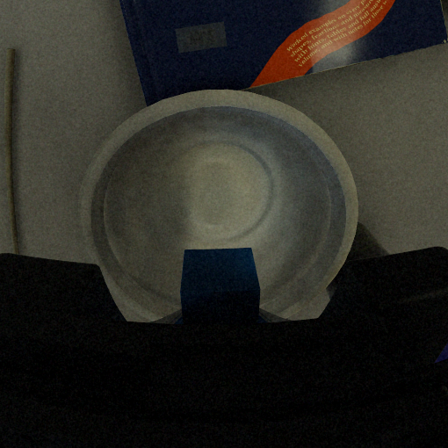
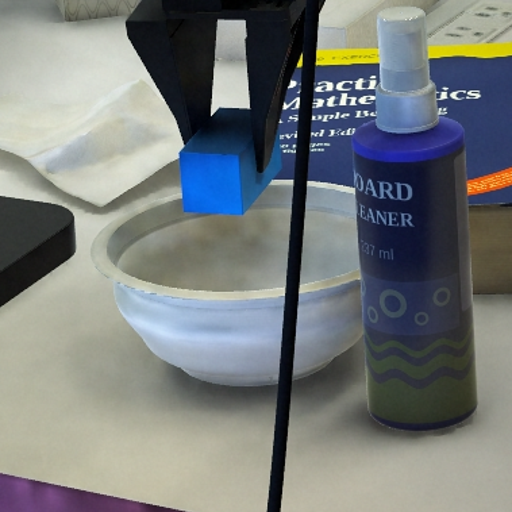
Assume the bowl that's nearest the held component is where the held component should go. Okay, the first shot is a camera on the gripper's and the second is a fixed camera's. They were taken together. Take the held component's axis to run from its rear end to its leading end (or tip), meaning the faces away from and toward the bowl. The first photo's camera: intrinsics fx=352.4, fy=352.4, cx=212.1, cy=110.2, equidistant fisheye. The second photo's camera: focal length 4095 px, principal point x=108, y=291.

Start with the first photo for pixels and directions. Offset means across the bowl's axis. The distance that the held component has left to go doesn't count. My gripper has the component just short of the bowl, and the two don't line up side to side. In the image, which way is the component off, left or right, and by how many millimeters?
Left, 2 mm
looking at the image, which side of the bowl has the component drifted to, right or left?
left
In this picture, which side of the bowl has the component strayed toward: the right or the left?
It has strayed toward the left.
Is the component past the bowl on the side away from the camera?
Yes
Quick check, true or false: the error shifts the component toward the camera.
False
